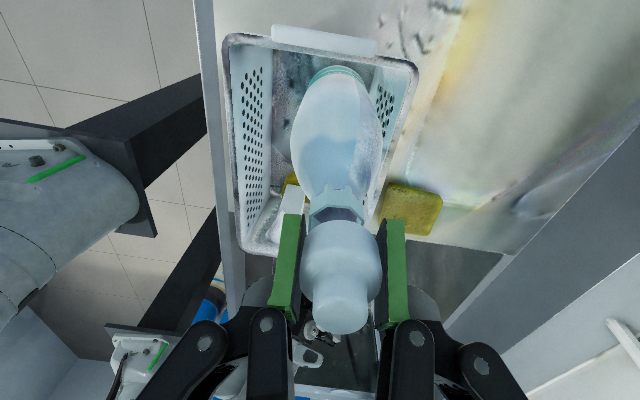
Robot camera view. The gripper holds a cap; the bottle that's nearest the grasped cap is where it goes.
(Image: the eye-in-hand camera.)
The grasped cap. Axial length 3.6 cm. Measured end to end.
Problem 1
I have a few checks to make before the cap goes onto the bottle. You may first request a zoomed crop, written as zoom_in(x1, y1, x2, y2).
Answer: zoom_in(250, 160, 440, 350)
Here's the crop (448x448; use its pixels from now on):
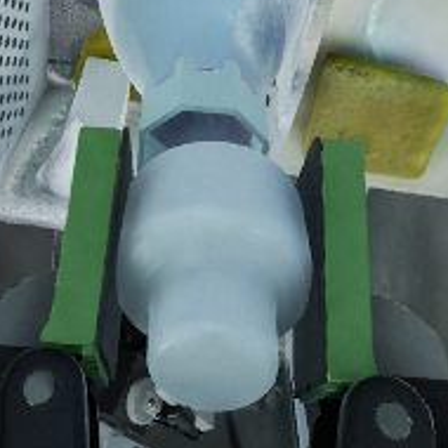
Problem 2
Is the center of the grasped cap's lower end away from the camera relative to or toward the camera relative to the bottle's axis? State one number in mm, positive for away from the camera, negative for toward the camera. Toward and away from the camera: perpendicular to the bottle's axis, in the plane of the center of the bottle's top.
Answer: 2
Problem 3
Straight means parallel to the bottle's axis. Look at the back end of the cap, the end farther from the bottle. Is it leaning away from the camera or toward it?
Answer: Toward it
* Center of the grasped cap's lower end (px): (211, 212)
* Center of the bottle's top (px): (201, 158)
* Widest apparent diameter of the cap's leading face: 176 px
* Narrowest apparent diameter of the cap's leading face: 139 px
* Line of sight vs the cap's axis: 39°
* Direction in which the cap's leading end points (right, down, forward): [0.06, -0.46, 0.88]
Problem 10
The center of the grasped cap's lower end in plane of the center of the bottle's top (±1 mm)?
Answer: No
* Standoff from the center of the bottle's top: 13 mm
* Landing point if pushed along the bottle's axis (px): (210, 165)
